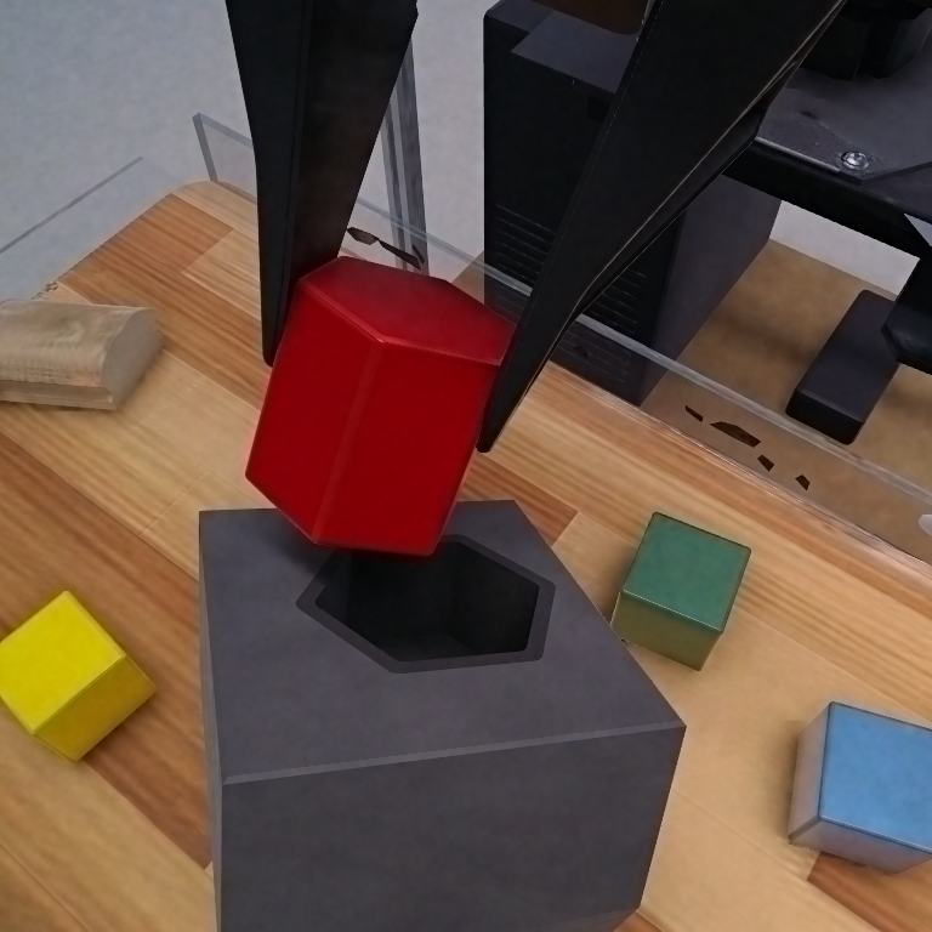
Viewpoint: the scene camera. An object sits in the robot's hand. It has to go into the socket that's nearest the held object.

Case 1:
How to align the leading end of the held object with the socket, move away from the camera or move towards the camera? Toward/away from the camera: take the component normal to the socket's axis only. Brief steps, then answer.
Leading end at (354, 494), socket at (432, 595)
Gap along the axis ≈ 16.6 mm
Pushed straight in, it lands at (349, 569)
Its miss has a component of 19.1 px away from the camera
Scale that way ≈ 2.65 px/mm
Offset = 19.1 / 2.65 = 7.2 mm
So: towards
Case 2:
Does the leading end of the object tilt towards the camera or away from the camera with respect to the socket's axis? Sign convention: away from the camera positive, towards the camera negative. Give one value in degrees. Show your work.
If it were straight, the object would be seen about 64° from end-on
It's seen about 59° from end-on
Its rear end leans 64 - 59 = 5° towards the camera, so its leading end points away from the camera
So: 5
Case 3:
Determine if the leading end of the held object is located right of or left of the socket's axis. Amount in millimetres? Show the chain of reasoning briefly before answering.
Leading end at (354, 494), socket at (432, 595)
Gap along the axis ≈ 16.6 mm
Pushed straight in, it lands at (349, 569)
Its miss has a component of 85.2 px left
Scale that way ≈ 5.09 px/mm
Offset = 85.2 / 5.09 = 16.7 mm
So: left, 16.7 mm
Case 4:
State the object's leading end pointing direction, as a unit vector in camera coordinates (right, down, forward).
[-0.33, 0.83, 0.45]
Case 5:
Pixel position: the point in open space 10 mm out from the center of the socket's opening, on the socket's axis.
(437, 549)
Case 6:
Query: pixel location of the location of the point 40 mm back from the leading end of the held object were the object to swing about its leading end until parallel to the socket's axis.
(368, 289)
